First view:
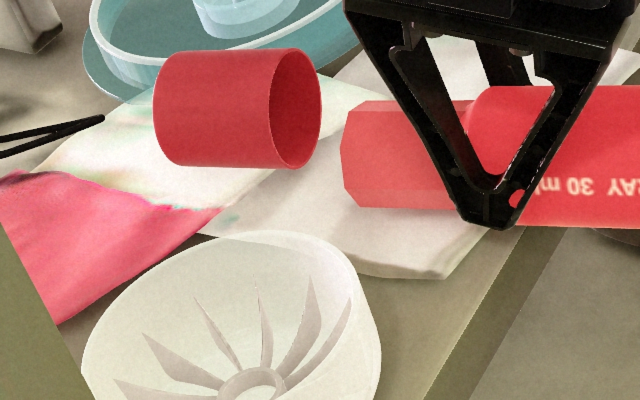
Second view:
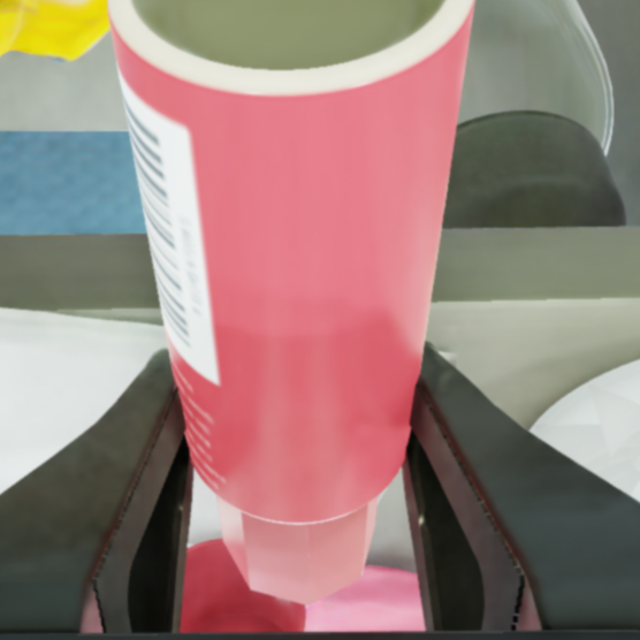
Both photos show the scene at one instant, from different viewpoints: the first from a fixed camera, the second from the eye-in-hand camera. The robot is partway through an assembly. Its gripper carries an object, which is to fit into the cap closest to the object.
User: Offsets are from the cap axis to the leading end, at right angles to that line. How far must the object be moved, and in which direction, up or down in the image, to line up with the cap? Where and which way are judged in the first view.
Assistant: 12.1 mm up
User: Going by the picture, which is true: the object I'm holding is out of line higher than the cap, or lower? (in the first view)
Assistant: lower
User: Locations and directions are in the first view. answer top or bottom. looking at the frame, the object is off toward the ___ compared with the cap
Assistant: bottom
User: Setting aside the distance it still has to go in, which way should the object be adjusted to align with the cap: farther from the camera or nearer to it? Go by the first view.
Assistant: Farther
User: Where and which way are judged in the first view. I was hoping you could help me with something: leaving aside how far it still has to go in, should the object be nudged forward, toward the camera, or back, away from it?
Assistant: back
